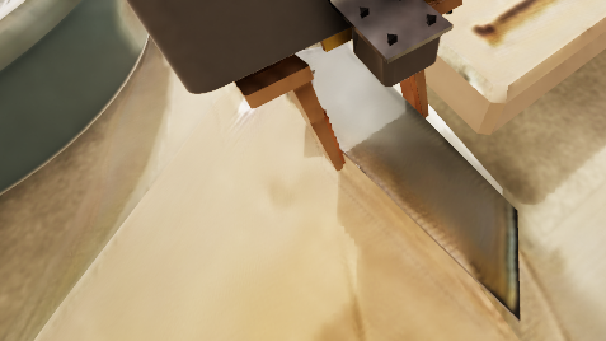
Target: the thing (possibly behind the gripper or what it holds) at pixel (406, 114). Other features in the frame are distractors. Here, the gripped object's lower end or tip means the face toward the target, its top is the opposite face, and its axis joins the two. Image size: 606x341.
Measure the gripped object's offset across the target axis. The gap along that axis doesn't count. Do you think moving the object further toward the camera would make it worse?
Yes
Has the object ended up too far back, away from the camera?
No
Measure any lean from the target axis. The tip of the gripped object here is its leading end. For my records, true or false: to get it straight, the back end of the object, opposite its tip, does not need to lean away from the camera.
True
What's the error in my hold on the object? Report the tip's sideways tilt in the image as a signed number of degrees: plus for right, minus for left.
4°
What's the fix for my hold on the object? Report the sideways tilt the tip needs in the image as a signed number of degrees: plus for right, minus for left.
-4°
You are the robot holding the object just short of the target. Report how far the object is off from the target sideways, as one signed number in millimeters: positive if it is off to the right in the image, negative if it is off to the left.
-15.2 mm
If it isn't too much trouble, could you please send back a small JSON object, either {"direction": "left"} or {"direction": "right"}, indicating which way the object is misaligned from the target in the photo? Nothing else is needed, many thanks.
{"direction": "left"}
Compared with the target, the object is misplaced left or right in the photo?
Left
